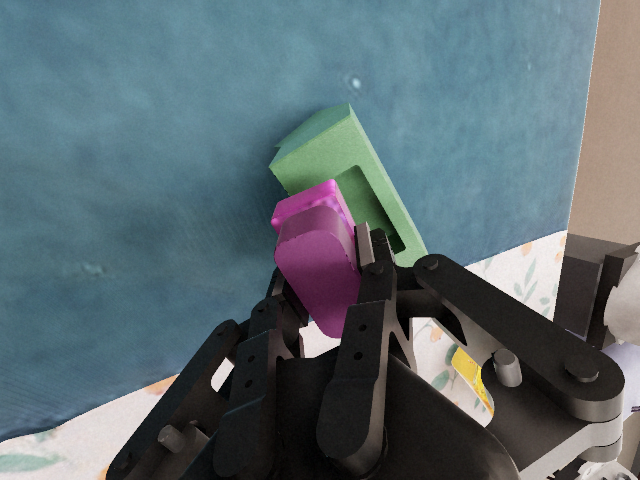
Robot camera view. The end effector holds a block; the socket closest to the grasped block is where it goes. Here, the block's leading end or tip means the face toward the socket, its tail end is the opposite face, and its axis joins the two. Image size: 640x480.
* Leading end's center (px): (330, 240)
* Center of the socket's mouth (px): (358, 222)
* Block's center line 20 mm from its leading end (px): (329, 262)
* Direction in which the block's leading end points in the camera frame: [0.04, -0.53, 0.85]
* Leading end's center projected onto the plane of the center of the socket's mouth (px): (331, 217)

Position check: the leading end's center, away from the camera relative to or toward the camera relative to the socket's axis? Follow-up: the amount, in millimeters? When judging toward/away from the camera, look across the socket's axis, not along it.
3.8 mm toward

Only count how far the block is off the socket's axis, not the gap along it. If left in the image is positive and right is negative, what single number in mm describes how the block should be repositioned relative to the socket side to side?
-16.6 mm

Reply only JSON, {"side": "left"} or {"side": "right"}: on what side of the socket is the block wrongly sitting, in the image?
{"side": "left"}

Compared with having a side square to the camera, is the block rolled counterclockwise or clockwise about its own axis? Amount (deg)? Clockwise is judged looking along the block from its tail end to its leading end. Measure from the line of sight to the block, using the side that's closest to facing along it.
25° counterclockwise

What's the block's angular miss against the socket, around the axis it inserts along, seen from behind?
7 degrees clockwise

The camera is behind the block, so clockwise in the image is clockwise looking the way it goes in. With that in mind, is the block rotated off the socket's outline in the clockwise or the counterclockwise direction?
It's rotated off in the clockwise direction.

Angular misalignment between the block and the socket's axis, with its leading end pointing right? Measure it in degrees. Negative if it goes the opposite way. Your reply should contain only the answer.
-1
